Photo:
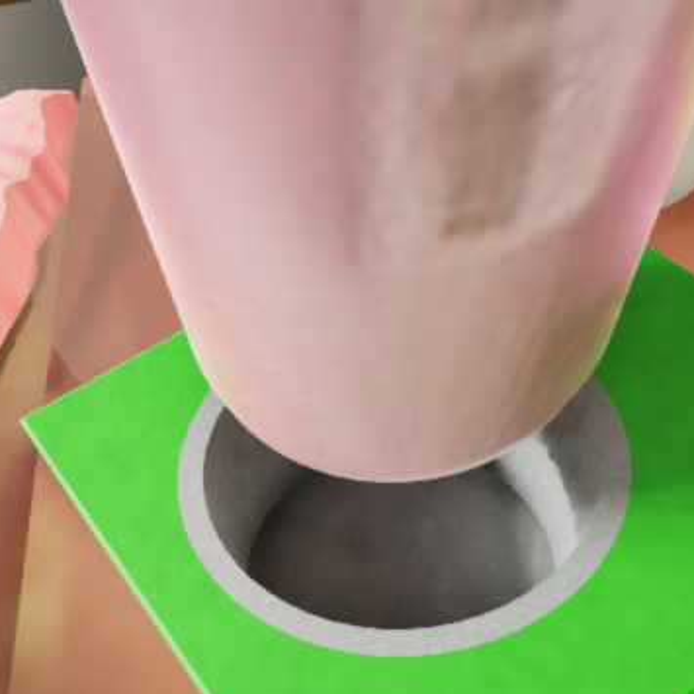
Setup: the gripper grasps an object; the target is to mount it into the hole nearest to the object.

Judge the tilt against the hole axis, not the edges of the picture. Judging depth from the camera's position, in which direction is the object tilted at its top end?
Toward the camera's position

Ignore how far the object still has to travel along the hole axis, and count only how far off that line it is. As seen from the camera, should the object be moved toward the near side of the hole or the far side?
near
